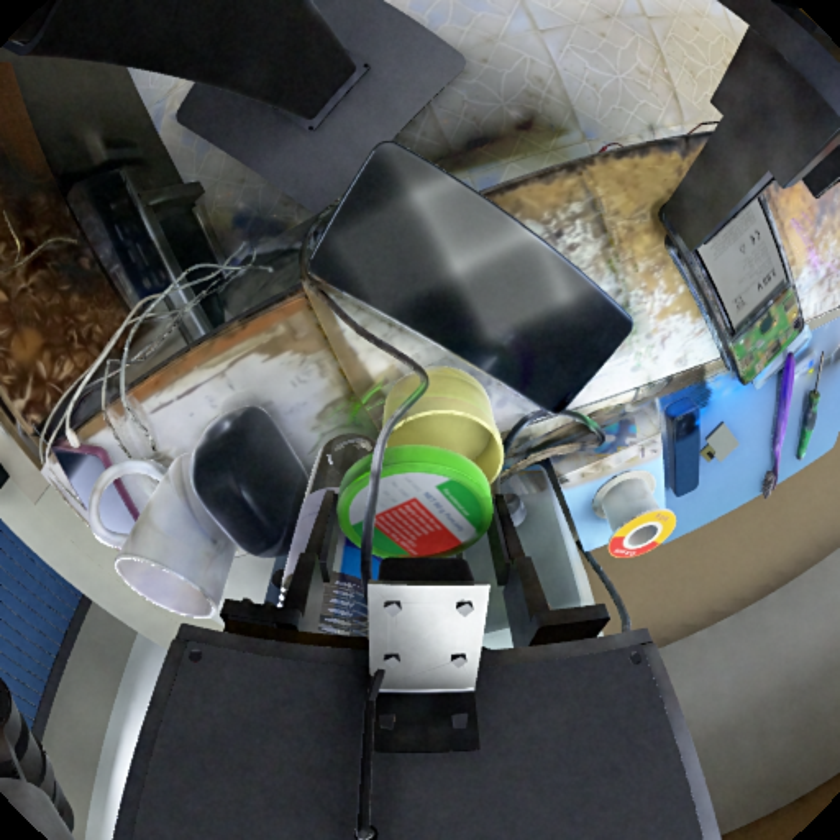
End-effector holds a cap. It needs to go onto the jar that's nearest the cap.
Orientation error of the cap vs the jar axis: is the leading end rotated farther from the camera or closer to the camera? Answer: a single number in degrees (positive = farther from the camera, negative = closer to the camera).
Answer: 0

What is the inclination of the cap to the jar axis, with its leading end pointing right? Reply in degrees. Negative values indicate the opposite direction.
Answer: -1

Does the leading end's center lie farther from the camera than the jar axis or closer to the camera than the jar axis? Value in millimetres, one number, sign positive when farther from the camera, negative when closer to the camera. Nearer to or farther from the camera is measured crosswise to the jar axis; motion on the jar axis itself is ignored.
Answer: 3

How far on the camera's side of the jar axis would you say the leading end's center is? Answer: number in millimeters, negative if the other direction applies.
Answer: -3

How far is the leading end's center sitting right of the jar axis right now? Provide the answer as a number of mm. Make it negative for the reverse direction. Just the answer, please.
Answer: -13

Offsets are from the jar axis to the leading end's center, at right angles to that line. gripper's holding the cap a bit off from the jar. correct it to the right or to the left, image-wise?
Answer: to the right
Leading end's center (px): (414, 501)
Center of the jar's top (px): (440, 462)
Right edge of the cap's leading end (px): (490, 498)
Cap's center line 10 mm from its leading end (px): (414, 517)
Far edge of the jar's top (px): (440, 504)
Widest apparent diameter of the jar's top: 127 px
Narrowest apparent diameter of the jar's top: 93 px
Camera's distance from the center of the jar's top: 19.7 cm
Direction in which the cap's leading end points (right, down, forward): [-0.01, -0.60, 0.80]
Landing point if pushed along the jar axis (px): (415, 468)
